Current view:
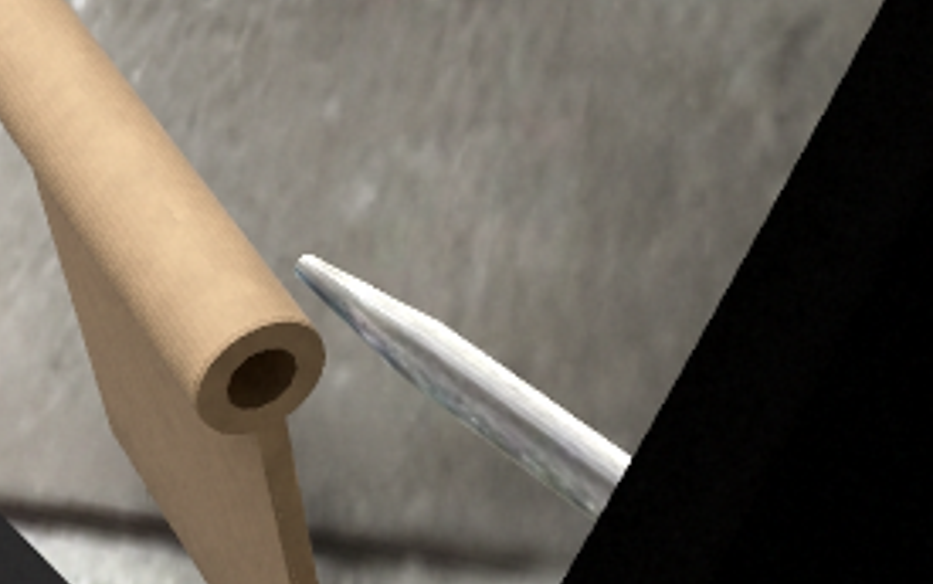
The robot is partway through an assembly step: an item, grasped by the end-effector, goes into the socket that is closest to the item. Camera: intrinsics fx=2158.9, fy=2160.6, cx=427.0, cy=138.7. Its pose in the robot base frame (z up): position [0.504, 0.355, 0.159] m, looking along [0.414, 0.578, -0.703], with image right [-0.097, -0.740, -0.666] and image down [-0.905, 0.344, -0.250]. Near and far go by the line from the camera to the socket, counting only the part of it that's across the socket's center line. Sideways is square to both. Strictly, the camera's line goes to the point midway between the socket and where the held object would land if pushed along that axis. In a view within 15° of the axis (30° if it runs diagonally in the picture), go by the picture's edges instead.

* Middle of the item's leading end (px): [303, 265]
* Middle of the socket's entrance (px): [262, 379]
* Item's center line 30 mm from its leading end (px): [583, 466]
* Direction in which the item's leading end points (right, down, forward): [-0.69, -0.44, 0.58]
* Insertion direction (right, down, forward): [-0.50, -0.55, 0.67]
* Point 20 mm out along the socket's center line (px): [380, 544]
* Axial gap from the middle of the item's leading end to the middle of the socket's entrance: 1 mm
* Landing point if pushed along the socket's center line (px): [295, 254]
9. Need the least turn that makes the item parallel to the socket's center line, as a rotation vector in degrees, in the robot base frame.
[-5, 8, -10]
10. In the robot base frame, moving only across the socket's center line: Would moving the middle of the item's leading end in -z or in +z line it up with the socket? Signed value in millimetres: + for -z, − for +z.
5
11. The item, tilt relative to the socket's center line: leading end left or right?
Left
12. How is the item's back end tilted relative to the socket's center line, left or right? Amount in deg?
Right, 13°
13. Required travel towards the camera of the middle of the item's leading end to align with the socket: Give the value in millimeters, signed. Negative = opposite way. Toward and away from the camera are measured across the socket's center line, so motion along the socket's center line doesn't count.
-10
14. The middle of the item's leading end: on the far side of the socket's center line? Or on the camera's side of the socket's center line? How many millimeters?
Camera's side, 10 mm
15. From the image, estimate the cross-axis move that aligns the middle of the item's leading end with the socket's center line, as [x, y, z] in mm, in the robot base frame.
[-6.6, 9.6, -5.1]
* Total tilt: 14°
